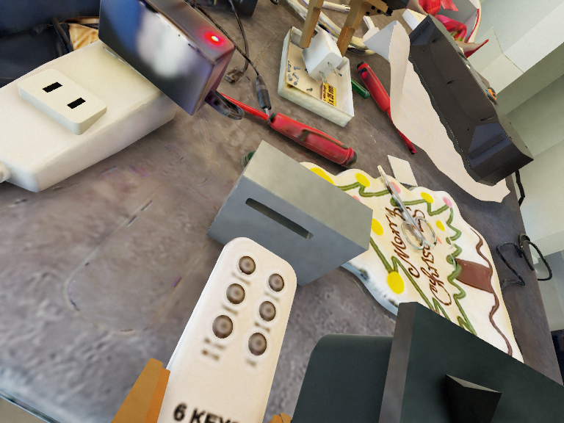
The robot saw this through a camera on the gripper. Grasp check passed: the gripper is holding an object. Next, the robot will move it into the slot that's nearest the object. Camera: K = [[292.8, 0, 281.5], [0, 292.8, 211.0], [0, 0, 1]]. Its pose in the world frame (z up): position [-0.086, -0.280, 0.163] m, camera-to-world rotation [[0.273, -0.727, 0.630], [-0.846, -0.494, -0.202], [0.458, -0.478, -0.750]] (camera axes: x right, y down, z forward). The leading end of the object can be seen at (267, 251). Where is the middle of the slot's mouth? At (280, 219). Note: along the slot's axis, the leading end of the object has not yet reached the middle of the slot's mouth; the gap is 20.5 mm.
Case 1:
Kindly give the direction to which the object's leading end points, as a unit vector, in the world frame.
[1.00, 0.01, 0.00]
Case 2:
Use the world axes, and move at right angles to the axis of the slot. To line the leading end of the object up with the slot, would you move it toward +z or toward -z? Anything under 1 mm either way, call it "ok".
ok
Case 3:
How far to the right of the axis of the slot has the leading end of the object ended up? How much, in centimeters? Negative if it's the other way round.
-0.05
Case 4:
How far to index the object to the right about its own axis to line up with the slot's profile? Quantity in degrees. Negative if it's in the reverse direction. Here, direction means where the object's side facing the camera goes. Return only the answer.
-6.9
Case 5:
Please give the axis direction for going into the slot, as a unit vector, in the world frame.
[1.00, 0.00, 0.00]
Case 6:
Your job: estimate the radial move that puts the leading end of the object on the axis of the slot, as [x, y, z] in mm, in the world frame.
[0.0, -0.5, -0.2]
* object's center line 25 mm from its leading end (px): (248, 302)
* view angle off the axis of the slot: 52.5 degrees
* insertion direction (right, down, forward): [0.27, -0.73, 0.63]
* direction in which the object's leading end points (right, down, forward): [0.26, -0.73, 0.63]
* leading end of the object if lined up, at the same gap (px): (267, 252)
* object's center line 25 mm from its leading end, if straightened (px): (248, 301)
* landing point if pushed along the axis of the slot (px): (279, 218)
